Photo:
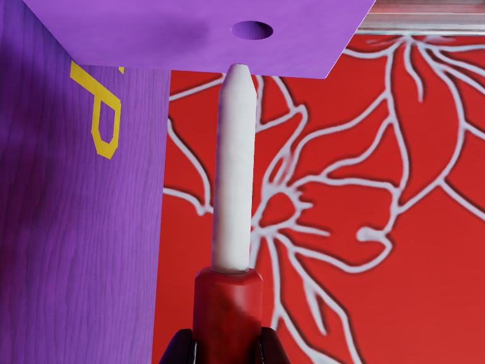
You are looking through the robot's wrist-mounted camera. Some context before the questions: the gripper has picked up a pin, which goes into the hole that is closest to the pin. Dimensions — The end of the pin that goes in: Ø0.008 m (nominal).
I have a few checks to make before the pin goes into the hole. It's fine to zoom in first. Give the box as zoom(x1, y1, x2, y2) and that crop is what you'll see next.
zoom(70, 0, 360, 290)
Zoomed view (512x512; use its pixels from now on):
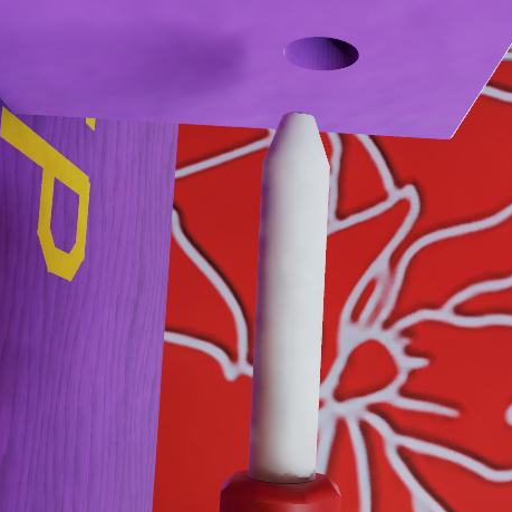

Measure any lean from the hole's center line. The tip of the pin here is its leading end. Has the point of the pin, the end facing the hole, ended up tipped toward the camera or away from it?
Toward the camera

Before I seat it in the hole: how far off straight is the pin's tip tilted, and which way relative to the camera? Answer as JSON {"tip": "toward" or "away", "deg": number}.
{"tip": "toward", "deg": 7}
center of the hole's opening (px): x=321, y=54
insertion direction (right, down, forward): [0.05, -0.99, 0.12]
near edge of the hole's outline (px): x=322, y=36
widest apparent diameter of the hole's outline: 76 px
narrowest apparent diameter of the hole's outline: 34 px
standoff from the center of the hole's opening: 9.5 mm

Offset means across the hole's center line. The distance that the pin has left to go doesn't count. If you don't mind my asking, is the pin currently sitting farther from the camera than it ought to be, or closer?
closer
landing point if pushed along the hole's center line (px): x=302, y=38
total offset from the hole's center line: 4.7 mm
